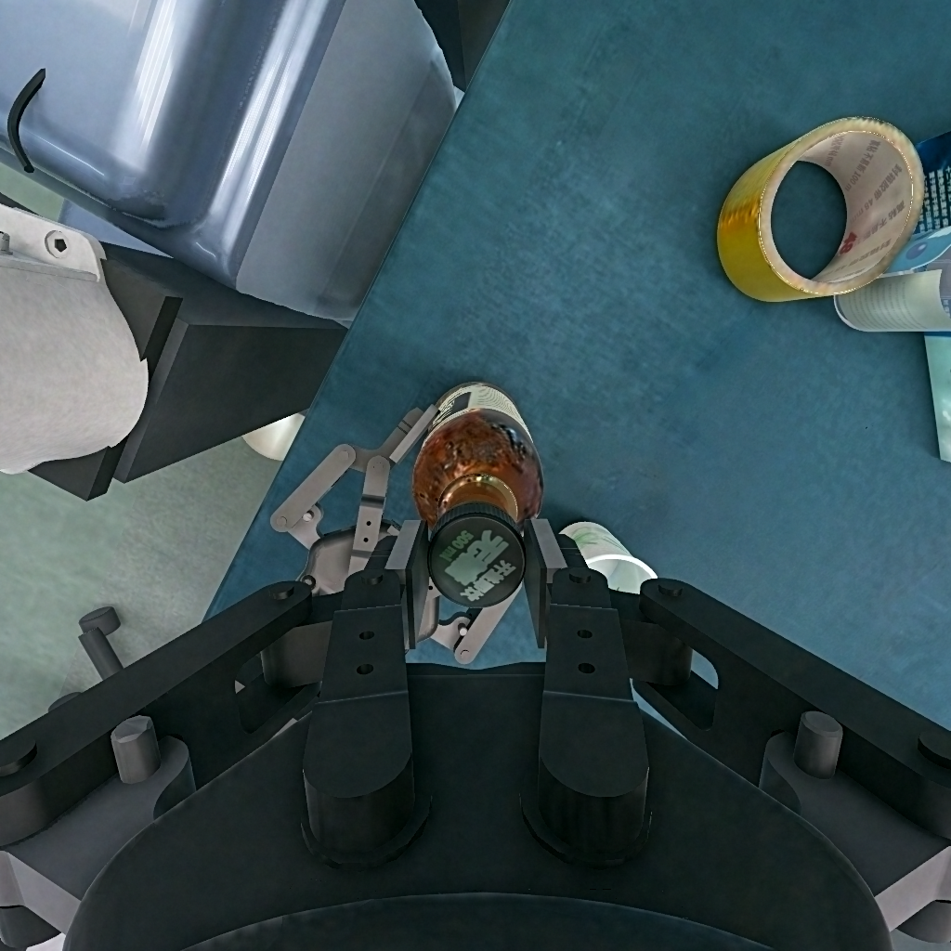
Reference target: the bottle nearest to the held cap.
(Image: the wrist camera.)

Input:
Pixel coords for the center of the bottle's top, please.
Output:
(477, 525)

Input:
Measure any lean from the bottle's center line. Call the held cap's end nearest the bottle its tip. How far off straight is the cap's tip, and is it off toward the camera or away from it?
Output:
6.9°, away from the camera

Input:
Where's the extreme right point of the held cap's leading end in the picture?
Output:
(522, 549)

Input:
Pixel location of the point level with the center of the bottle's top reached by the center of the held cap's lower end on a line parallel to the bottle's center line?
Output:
(477, 519)

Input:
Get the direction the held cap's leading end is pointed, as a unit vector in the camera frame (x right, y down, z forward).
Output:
[0.00, -0.16, 0.99]

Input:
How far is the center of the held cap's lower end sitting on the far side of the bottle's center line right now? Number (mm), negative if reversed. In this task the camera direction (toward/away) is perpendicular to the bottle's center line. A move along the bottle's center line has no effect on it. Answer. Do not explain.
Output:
-3

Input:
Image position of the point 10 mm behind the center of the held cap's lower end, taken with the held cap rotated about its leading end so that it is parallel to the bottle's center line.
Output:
(474, 558)

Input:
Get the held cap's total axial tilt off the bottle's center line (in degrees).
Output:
7.0
